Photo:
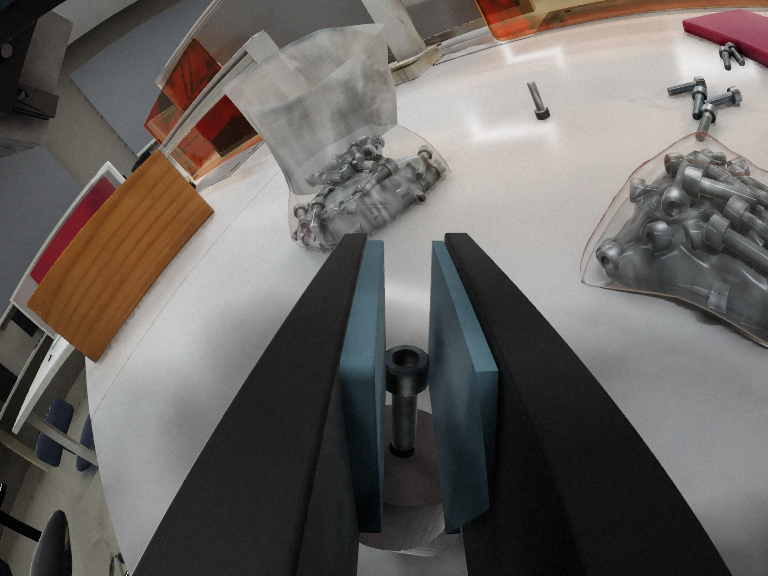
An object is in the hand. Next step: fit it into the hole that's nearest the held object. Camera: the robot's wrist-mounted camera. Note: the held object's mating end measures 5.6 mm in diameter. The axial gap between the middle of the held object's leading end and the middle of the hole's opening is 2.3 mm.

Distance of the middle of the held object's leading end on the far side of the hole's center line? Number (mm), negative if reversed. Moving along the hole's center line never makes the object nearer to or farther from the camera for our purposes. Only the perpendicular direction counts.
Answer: 0
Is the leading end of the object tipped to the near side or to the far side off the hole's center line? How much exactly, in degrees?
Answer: Far side, 8°
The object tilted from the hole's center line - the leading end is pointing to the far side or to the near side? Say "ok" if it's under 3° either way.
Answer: Far side
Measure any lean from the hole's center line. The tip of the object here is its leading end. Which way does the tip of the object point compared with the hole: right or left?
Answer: Right
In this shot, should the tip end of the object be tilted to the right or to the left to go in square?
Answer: It should be tilted to the left.
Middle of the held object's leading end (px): [403, 443]
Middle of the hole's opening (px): [401, 449]
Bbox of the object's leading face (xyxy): [391, 434, 415, 452]
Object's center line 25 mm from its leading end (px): [405, 361]
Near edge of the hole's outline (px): [399, 458]
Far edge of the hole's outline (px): [403, 440]
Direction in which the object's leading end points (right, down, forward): [0.02, 0.89, 0.45]
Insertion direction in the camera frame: [-0.15, 0.93, 0.35]
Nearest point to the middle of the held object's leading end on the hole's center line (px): [403, 442]
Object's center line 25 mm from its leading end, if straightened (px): [425, 354]
